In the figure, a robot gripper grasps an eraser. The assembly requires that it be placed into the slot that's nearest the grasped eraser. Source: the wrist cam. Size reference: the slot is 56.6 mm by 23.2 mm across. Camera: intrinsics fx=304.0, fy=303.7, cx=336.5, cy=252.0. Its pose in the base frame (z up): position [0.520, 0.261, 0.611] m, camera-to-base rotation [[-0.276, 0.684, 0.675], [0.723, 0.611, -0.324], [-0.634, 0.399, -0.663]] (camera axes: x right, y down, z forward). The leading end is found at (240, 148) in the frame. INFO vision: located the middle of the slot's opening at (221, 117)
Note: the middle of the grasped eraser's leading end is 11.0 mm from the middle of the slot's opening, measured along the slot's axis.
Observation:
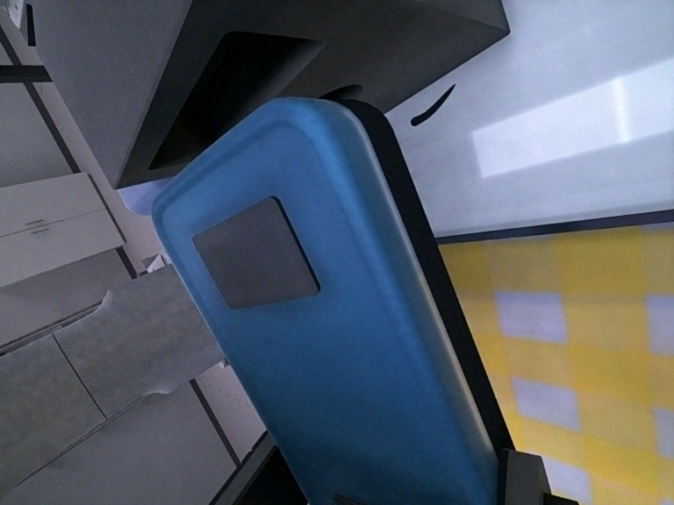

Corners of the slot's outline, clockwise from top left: (225, 29), (330, 40), (220, 155), (146, 171)
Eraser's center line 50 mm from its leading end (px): (338, 351)
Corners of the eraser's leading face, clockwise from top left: (145, 197), (273, 86), (353, 89), (224, 177)
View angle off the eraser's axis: 77°
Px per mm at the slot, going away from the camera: 1.6
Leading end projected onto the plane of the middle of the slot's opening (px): (215, 95)

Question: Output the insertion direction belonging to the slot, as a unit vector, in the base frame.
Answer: [-0.62, -0.79, 0.00]

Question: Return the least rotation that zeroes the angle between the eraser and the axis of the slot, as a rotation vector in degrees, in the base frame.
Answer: [1, -1, 1]

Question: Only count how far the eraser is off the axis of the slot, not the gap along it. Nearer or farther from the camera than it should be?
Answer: nearer

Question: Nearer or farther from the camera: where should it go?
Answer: farther

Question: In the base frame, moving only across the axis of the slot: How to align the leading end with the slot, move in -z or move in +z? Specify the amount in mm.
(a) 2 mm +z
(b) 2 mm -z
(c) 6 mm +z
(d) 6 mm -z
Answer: d

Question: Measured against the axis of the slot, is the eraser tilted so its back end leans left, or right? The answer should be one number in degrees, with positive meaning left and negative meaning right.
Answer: -1

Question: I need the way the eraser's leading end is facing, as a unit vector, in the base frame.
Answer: [-0.63, -0.78, 0.02]

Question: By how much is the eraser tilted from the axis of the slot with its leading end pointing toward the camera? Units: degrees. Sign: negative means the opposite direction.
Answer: +1

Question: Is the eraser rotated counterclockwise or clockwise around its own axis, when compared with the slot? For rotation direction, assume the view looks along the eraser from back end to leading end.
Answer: Clockwise

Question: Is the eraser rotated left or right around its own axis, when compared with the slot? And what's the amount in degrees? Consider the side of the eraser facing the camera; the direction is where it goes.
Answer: Right, 9°
